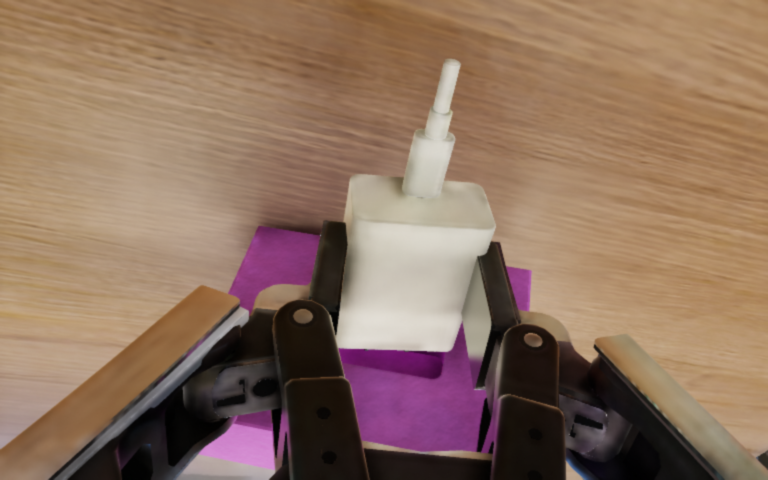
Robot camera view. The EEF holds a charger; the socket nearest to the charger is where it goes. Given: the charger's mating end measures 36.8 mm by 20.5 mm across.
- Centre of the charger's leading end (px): (385, 344)
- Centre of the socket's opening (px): (386, 340)
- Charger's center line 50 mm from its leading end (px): (416, 220)
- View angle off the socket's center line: 33 degrees
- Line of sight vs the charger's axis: 42 degrees
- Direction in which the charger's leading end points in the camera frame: [-0.16, 0.76, 0.63]
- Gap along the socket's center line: 3.4 mm
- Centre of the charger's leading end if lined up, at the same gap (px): (386, 334)
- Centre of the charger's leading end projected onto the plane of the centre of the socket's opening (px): (385, 350)
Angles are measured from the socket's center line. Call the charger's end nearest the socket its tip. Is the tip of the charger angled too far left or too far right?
Too far left
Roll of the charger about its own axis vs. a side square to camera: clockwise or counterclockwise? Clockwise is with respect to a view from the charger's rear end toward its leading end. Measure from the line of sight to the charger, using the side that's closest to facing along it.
Counterclockwise
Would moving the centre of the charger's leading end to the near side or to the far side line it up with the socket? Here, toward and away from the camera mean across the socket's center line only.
Far side
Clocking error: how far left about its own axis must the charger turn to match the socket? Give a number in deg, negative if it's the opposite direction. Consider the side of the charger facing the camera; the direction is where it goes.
16
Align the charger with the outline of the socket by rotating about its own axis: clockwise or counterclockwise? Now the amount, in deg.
Clockwise, 16 degrees
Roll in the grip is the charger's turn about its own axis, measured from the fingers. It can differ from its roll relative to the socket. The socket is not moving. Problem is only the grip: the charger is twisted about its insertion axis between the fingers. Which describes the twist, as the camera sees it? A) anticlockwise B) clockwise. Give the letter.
A
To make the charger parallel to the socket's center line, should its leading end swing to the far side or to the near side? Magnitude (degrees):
Far side, 8 degrees
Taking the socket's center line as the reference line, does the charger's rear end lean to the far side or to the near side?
Far side
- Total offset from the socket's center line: 3.6 mm
